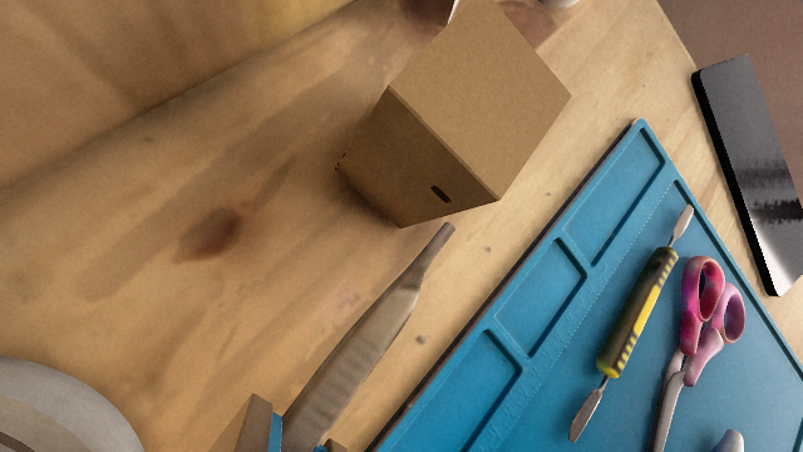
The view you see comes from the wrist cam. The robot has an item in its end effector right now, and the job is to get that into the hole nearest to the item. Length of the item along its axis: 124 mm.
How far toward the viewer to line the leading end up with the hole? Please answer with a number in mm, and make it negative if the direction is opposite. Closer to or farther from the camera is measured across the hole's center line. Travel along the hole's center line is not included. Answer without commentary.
3.0
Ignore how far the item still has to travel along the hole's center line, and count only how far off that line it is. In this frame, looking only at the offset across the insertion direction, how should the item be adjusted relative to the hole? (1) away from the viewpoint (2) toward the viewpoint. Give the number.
2
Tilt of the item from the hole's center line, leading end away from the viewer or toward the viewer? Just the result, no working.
toward
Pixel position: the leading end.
(451, 224)
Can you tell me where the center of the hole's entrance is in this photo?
(440, 194)
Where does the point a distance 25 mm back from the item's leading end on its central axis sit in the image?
(395, 299)
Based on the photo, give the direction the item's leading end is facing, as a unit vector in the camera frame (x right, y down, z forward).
[0.60, -0.77, 0.19]
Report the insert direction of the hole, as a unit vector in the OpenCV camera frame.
[0.59, -0.74, 0.32]
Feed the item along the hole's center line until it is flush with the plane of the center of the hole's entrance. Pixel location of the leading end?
(459, 214)
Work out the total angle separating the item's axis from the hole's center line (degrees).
7
